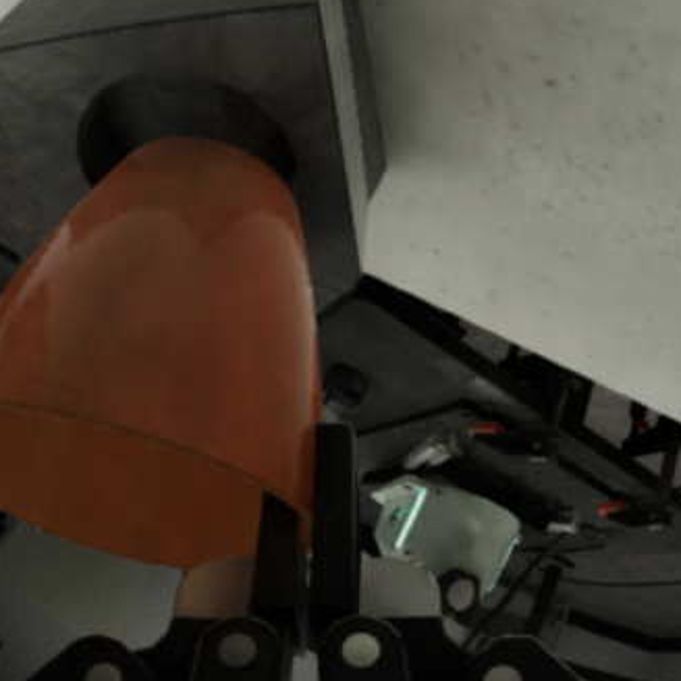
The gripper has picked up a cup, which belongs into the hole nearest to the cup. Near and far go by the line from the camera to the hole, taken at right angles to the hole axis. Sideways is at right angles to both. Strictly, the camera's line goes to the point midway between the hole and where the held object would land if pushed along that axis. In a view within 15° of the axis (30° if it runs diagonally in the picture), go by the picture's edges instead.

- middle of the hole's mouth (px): (183, 169)
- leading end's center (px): (204, 211)
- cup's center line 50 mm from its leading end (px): (150, 378)
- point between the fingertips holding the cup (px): (314, 455)
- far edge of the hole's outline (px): (159, 239)
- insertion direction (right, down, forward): [0.14, -0.73, 0.67]
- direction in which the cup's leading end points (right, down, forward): [0.14, -0.73, 0.67]
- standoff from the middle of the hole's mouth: 6.9 mm
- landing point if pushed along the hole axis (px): (210, 193)
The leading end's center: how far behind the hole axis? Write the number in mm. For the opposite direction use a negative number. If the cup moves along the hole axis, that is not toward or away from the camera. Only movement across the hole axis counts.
4.7
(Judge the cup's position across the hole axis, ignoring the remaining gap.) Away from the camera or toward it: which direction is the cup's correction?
Toward the camera.
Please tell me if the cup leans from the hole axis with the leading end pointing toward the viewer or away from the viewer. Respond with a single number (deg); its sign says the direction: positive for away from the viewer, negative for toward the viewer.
0
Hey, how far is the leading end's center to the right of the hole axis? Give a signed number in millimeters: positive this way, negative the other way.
8.8
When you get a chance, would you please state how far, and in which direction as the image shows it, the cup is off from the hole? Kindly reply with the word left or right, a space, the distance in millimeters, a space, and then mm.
right 8.8 mm
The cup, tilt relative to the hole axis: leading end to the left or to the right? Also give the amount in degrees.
0°
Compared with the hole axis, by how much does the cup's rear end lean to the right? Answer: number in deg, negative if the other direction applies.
0
